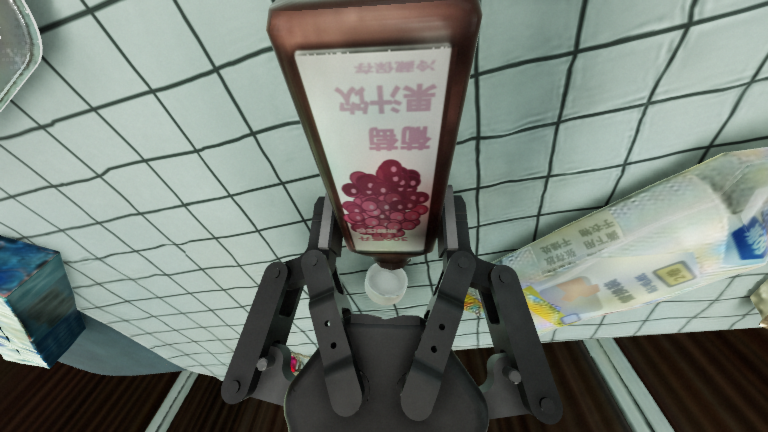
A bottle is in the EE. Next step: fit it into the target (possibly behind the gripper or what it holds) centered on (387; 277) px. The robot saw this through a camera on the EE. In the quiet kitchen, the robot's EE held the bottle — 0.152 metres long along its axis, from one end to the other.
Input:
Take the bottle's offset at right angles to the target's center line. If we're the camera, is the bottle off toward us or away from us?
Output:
toward us
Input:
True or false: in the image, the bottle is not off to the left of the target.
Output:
False
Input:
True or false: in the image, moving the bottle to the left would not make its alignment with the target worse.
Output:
False
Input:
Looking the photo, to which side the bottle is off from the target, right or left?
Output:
Left
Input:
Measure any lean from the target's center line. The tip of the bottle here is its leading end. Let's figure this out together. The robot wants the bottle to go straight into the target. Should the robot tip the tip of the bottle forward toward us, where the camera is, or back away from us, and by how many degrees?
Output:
Forward toward us, 16 degrees.
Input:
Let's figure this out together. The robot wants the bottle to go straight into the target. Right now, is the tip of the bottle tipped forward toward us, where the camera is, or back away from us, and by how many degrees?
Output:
Back away from us, 16 degrees.
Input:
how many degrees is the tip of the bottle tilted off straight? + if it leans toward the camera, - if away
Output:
-16°
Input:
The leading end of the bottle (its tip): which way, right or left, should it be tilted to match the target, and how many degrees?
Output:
Left, 9°
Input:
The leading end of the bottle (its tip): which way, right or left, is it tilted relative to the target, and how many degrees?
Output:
Right, 9°
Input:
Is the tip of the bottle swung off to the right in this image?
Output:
Yes.
